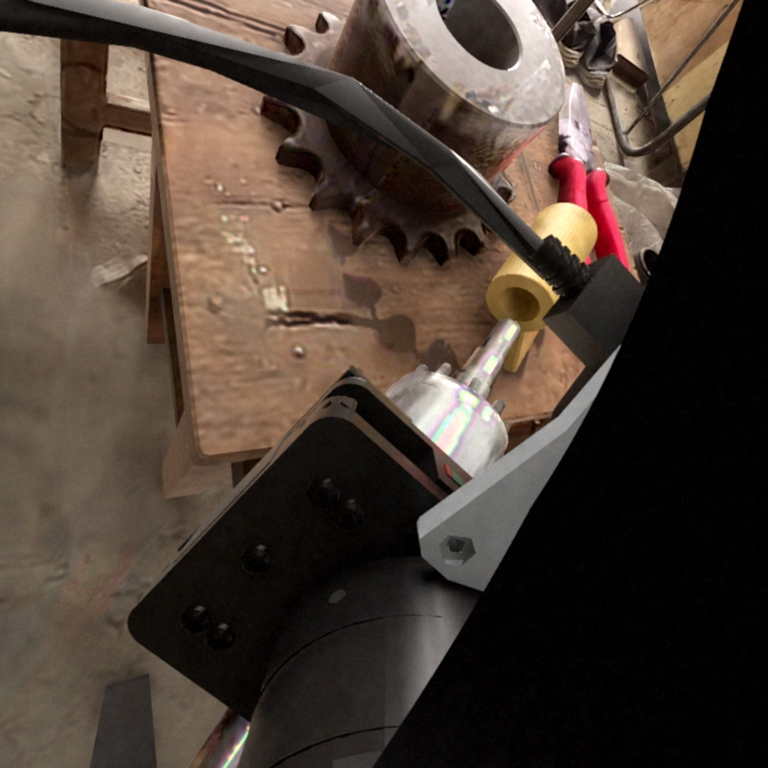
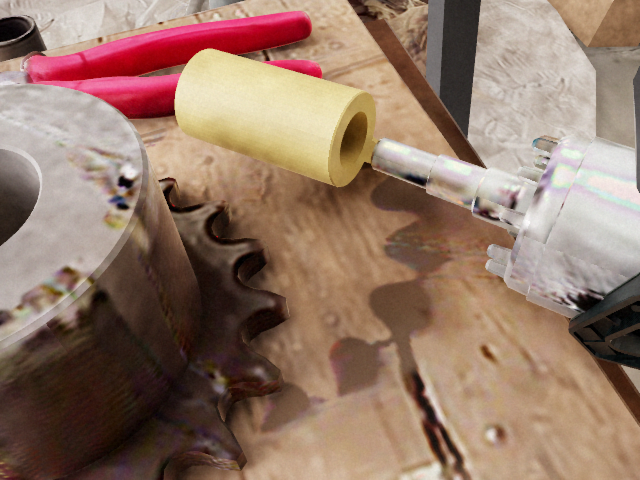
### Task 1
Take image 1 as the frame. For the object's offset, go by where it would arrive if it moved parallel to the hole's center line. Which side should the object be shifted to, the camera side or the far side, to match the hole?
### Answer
The camera side, 8.8 mm.
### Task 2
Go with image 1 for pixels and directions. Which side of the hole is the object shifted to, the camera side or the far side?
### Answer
The far side, 8.8 mm.
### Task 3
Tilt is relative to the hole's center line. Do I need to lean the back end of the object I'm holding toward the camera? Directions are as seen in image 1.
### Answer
Yes.
